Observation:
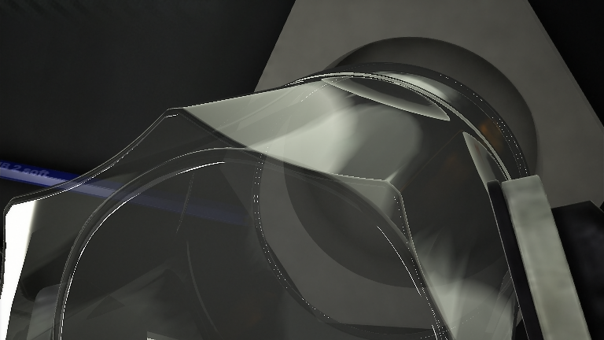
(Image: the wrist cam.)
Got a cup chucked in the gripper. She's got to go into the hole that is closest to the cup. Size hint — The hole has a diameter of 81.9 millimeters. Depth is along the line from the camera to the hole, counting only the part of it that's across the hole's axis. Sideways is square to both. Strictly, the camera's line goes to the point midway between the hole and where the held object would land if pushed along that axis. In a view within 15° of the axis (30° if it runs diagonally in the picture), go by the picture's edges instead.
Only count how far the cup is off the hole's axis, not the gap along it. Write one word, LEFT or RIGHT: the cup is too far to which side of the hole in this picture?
LEFT
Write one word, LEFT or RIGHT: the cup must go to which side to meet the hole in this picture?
RIGHT
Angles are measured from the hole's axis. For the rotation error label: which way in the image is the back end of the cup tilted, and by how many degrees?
Left, 4°
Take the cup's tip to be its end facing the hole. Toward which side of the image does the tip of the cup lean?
Right
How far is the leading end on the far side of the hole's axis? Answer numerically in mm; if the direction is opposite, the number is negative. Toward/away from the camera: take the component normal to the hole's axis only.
+3.9
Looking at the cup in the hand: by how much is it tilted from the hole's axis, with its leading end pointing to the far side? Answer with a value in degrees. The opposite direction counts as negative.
+6
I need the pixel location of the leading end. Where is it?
(385, 205)
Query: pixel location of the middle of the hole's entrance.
(406, 167)
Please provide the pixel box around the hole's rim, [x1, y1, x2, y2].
[283, 37, 543, 287]
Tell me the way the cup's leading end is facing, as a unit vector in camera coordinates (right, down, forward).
[0.28, -0.12, 0.95]
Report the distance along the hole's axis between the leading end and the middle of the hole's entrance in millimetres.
Hard to tell when looking along the axis: probably 12 to 34 mm. A look from the side would help.
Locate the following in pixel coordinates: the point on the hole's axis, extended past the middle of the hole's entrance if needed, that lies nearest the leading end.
(394, 194)
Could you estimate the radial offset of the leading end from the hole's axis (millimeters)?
4.0 mm
